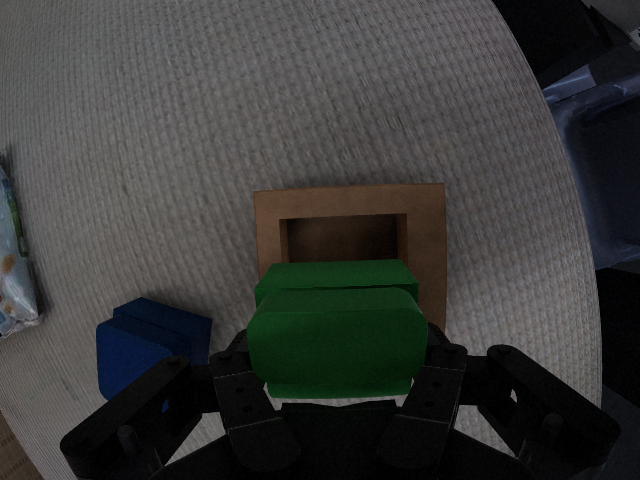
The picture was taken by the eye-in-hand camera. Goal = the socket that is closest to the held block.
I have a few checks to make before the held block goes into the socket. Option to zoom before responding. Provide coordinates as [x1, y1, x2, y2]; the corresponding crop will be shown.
[160, 130, 500, 470]
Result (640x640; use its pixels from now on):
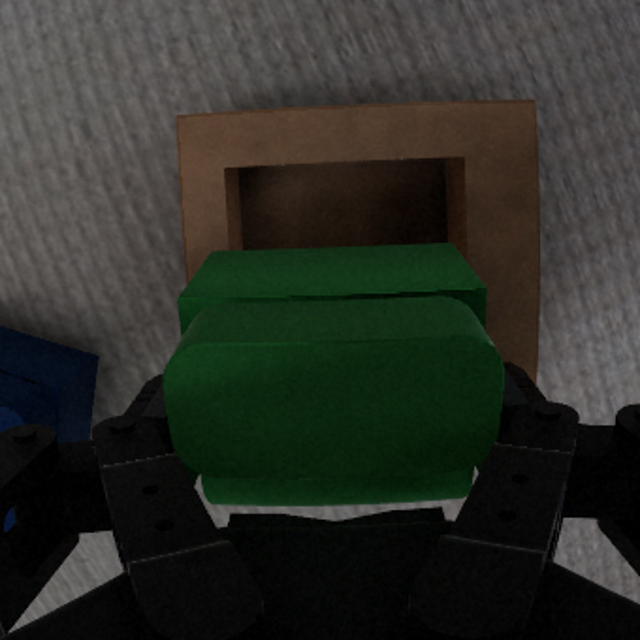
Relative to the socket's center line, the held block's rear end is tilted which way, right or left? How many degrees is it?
1 degree left
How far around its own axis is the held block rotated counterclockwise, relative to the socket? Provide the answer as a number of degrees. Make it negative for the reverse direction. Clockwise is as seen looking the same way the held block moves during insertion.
-1
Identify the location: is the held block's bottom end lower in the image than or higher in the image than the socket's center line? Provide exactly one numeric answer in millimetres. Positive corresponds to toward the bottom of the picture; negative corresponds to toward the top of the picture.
19.8
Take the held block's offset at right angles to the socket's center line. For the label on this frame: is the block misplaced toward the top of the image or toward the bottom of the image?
Bottom
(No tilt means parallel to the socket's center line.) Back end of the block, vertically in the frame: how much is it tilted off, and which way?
7°, down
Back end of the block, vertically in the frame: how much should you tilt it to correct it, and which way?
7°, up
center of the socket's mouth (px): [350, 281]
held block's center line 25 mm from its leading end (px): [335, 403]
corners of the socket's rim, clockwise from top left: [224, 167], [464, 156], [467, 385], [239, 397]
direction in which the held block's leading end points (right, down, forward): [0.05, -0.19, 0.98]
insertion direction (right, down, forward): [0.03, -0.07, 1.00]
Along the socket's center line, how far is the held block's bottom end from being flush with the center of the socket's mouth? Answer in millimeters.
Can't tell exactly from nearly end-on: about 5 to 23 mm. A side view would help.
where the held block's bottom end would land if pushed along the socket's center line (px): [334, 350]
